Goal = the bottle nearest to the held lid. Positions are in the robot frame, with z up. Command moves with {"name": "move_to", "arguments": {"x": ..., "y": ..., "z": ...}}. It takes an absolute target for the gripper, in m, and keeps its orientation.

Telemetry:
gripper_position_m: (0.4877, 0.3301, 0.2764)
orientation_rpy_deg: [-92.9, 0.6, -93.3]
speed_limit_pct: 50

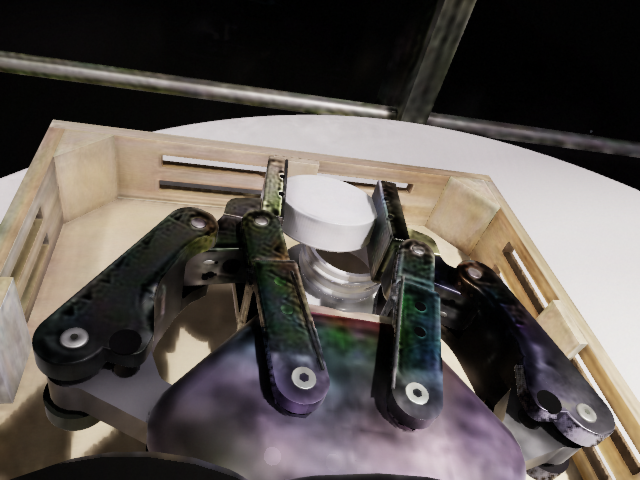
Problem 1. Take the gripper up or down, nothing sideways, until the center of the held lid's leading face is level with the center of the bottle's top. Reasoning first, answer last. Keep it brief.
Now at (0.4877, 0.3301, 0.2764)
Move by (0.0000, 0.0000, -0.0059)
x: 0.4877 + 0.0000 = 0.4877
y: 0.3301 + 0.0000 = 0.3301
z: 0.2764 - 0.0059 = 0.2705
So: {"name": "move_to", "arguments": {"x": 0.4877, "y": 0.3301, "z": 0.2705}}
